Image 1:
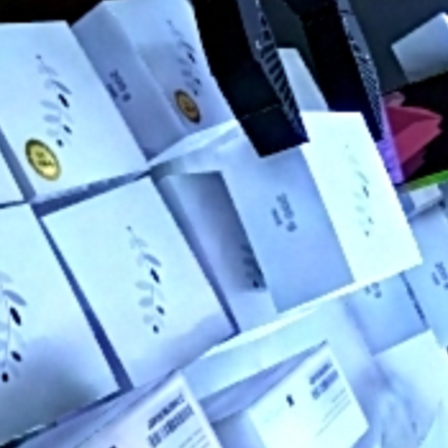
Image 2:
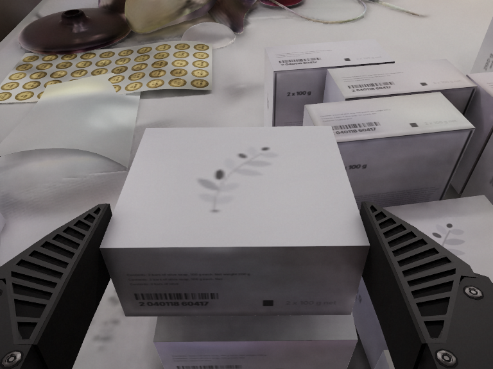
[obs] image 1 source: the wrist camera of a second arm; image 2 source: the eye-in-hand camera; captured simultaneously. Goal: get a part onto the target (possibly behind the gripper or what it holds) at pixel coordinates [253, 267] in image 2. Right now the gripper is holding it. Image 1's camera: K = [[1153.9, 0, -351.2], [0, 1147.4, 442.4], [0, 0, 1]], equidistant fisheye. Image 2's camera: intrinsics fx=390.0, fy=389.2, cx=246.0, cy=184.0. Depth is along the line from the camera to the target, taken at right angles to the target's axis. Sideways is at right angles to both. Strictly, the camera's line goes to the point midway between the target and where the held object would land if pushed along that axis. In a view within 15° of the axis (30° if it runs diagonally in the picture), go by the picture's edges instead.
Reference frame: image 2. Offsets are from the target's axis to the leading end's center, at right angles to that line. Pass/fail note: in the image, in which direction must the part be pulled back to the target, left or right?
Right
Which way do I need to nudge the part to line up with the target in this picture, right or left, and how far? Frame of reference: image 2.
Right, 7.6 mm
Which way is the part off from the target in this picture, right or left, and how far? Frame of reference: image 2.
Left, 7.6 mm
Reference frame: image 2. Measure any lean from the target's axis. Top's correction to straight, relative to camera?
4.0° toward the camera.
